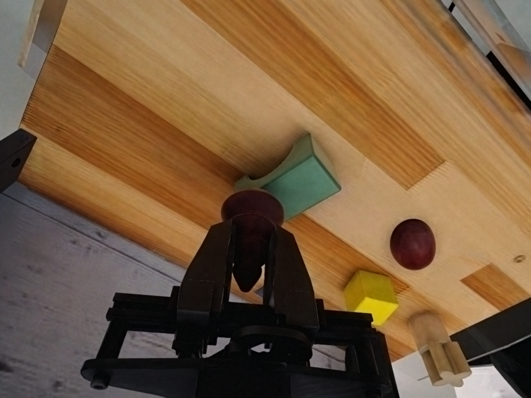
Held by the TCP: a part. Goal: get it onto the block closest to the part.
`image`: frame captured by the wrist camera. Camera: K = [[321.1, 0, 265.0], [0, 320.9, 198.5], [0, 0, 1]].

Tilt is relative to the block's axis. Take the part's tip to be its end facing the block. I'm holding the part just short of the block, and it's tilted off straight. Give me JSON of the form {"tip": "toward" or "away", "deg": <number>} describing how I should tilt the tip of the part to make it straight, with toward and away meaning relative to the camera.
{"tip": "away", "deg": 7}
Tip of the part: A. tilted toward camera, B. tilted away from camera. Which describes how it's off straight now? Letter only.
A
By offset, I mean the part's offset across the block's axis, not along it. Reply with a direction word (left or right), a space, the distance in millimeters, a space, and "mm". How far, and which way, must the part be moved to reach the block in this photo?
right 17 mm
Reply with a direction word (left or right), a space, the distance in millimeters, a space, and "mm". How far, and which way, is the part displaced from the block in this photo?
left 17 mm
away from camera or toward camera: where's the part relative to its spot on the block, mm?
toward camera, 3 mm
